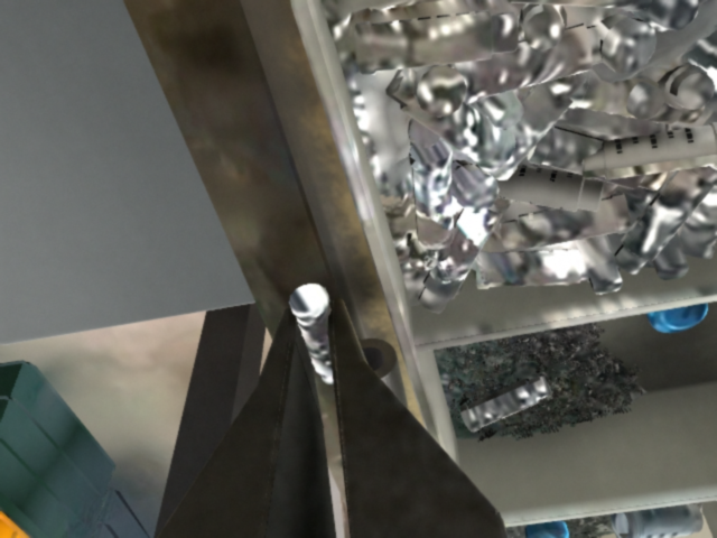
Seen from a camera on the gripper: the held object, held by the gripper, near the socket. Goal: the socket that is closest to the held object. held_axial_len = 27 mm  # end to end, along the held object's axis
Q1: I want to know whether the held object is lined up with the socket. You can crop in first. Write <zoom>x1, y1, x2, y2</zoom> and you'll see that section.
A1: <zoom>230, 270, 460, 500</zoom>
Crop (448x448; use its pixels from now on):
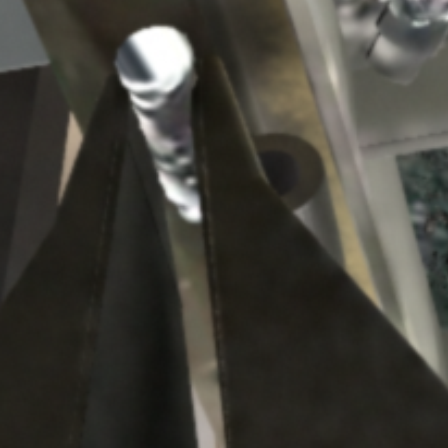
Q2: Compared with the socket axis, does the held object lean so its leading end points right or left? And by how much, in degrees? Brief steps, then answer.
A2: Leading end at [202, 204]
20 mm back along its center line: [166, 94]
If it were straight, that would be at [167, 93]
The difference has a component of 1.8 px left
At about 8.66 px/mm, that's 1.8 / 8.66 = 0.2 mm
Its tail end leans asin(0.2 / 20) = 1° that way, so its leading end points right
Answer: right, 1°
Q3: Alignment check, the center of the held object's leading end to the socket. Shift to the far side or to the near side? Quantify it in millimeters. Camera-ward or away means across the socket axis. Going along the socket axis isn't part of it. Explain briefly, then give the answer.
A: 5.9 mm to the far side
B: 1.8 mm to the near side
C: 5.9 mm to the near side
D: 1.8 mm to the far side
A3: Leading end at [202, 204], socket at [267, 175]
Gap along the axis ≈ 4.6 mm
Pushed straight in, it lands at [210, 228]
Its miss has a component of 34.3 px to the near side
Scale that way ≈ 5.85 px/mm
Offset = 34.3 / 5.85 = 5.9 mm
Answer: A
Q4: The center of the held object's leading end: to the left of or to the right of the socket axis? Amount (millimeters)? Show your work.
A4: Leading end at [202, 204], socket at [267, 175]
Gap along the axis ≈ 4.6 mm
Pushed straight in, it lands at [210, 228]
Its miss has a component of 69.7 px left
Scale that way ≈ 7.73 px/mm
Offset = 69.7 / 7.73 = 9.0 mm
Answer: left, 9.0 mm
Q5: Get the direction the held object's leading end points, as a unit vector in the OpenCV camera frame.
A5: [0.19, 0.74, 0.65]
